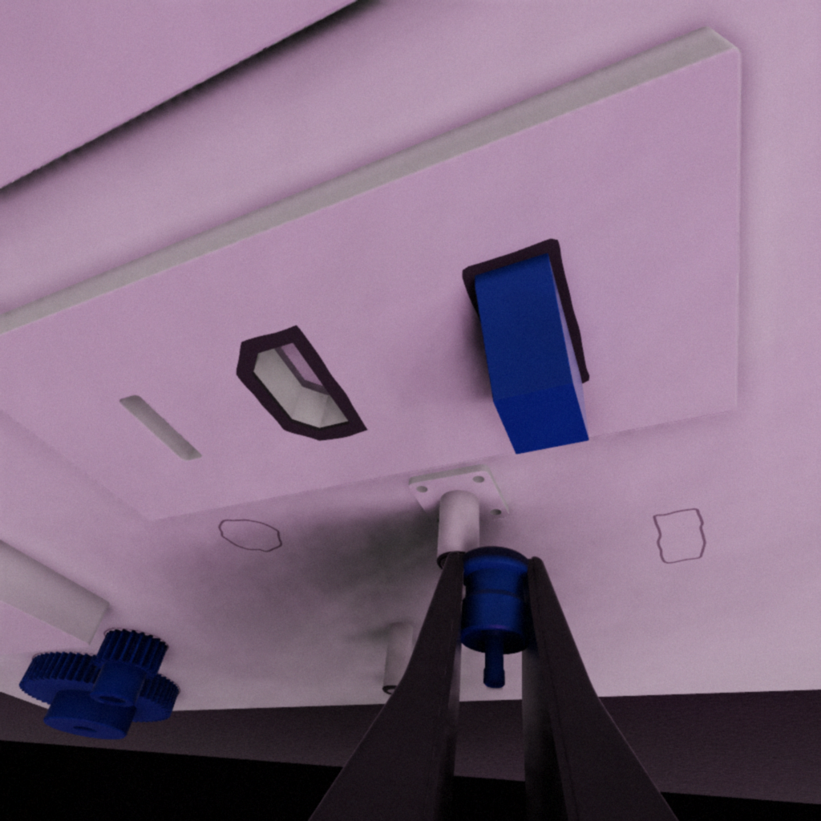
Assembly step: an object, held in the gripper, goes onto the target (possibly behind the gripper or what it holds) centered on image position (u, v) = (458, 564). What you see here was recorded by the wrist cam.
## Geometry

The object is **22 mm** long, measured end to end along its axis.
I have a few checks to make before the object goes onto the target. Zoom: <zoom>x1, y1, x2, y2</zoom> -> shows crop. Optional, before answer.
<zoom>360, 490, 580, 710</zoom>
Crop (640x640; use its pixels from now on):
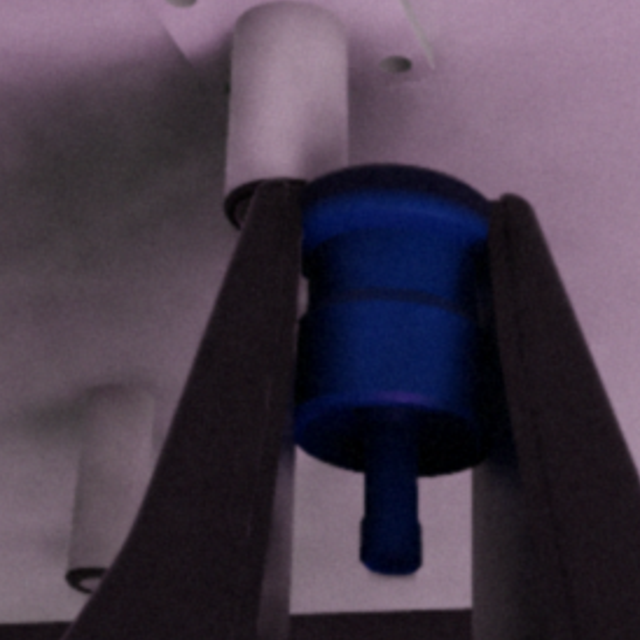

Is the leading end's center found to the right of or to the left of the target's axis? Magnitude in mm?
7 mm right

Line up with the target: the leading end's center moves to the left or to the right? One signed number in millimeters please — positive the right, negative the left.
-7

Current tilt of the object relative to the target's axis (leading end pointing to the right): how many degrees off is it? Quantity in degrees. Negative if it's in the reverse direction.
2

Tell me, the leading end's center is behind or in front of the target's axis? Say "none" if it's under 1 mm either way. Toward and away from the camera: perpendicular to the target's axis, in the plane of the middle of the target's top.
In front

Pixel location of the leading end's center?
[391, 213]

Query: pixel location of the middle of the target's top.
[285, 216]

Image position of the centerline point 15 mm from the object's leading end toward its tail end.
[391, 446]

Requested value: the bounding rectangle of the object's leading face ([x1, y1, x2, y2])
[287, 160, 498, 262]

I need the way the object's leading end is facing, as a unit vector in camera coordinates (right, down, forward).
[0.11, -0.72, 0.68]

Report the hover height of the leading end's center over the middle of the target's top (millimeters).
1

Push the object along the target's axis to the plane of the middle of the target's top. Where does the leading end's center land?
[391, 206]
